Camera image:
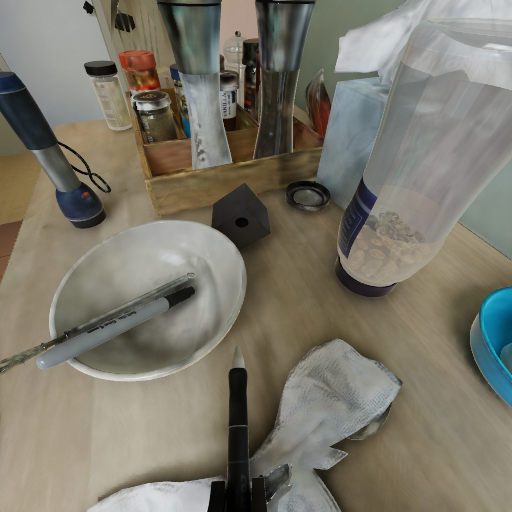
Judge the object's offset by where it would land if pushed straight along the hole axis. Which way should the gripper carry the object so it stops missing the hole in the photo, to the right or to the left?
It should carry it to the right.

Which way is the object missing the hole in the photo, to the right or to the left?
It's missing it to the left.

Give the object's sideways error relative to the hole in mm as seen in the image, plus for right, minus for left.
-5.7 mm

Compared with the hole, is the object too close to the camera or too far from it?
Too far

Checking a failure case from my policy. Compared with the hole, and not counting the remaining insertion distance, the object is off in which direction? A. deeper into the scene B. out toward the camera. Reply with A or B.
A

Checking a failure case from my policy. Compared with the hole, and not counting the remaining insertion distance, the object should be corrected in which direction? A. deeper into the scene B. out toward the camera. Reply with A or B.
B
